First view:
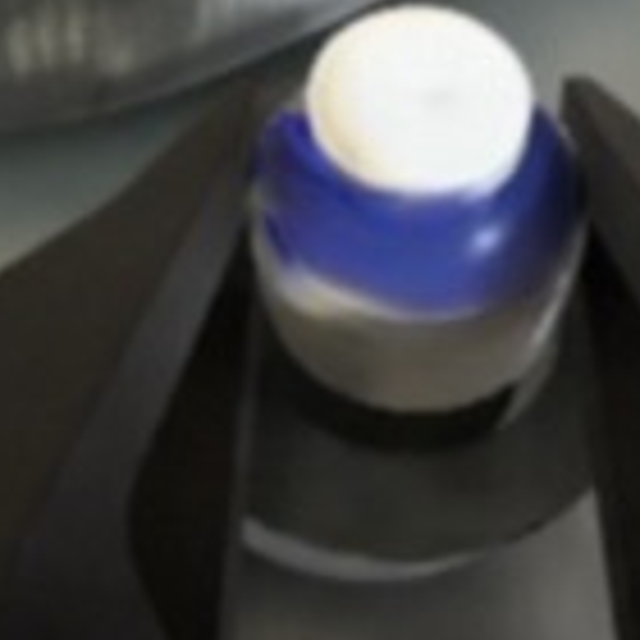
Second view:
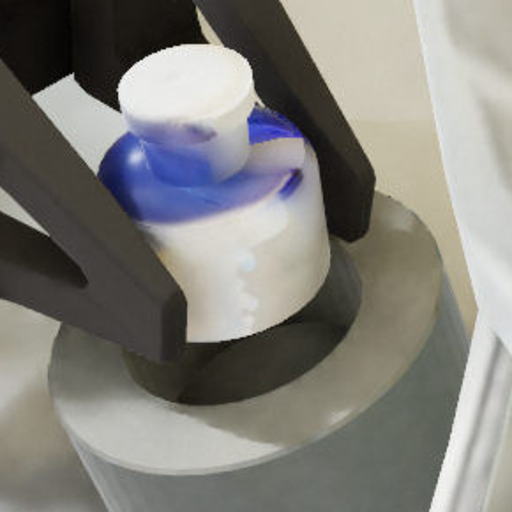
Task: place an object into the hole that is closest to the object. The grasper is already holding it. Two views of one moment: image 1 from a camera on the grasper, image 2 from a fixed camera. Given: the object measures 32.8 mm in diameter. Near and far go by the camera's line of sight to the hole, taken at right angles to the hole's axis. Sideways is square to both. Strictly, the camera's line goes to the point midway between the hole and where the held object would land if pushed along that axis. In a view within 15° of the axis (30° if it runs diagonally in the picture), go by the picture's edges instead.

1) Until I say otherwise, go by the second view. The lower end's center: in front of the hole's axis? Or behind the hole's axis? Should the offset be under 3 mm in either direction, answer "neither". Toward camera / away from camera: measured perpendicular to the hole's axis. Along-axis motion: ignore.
neither
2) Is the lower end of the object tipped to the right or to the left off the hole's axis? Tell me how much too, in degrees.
left, 9 deg
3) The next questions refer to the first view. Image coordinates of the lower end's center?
(414, 268)
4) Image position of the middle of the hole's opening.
(402, 294)
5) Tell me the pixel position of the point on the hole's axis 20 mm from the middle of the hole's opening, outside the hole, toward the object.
(432, 231)
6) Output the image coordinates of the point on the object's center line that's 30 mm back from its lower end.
(424, 114)
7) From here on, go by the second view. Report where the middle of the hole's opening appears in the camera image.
(240, 313)
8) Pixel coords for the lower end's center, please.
(220, 267)
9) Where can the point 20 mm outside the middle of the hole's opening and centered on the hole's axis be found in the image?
(196, 214)
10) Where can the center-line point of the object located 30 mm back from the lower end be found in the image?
(184, 101)
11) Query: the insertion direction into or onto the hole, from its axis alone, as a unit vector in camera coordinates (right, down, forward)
[0.31, 0.74, 0.60]
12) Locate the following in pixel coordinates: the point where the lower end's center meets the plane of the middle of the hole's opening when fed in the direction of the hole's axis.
(240, 312)
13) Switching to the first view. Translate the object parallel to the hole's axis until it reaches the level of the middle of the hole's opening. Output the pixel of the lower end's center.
(401, 296)
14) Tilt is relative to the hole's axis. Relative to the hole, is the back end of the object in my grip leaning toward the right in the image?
No
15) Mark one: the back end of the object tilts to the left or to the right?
left
